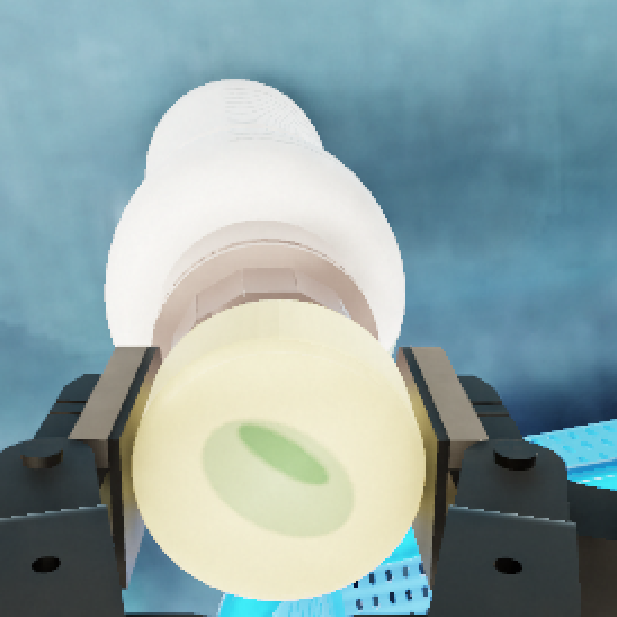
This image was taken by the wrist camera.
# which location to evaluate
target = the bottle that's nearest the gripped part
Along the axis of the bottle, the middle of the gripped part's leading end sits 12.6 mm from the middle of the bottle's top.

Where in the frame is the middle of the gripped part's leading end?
(278, 420)
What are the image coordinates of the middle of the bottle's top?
(272, 388)
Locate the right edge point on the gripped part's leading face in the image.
(408, 402)
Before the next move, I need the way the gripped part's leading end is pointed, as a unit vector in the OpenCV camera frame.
[0.00, -0.29, 0.96]
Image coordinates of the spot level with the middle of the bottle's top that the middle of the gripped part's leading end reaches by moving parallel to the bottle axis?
(273, 387)
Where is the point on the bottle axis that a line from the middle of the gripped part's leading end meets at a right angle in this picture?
(277, 421)
